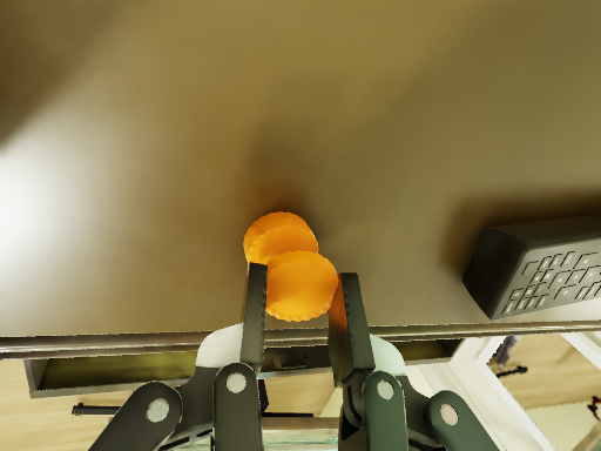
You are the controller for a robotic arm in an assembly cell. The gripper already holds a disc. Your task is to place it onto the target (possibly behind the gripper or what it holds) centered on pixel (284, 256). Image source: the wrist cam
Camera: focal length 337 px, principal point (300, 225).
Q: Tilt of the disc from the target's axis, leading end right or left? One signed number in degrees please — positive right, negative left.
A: 10
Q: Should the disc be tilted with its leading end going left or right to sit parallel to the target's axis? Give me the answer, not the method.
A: Left
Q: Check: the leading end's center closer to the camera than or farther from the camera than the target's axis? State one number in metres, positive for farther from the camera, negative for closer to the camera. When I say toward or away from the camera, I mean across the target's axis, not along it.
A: 0.001
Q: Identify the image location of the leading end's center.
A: (297, 281)
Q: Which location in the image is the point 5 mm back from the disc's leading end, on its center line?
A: (298, 290)
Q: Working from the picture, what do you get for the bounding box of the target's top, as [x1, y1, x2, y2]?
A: [247, 225, 318, 284]
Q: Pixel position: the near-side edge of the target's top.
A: (273, 228)
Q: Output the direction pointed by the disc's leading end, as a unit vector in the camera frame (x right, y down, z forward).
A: [-0.09, -0.54, 0.84]
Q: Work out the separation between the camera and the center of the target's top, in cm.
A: 14.9 cm
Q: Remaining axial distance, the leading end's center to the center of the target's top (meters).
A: 0.016 m
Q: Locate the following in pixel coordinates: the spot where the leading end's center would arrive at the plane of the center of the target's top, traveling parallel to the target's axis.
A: (288, 257)
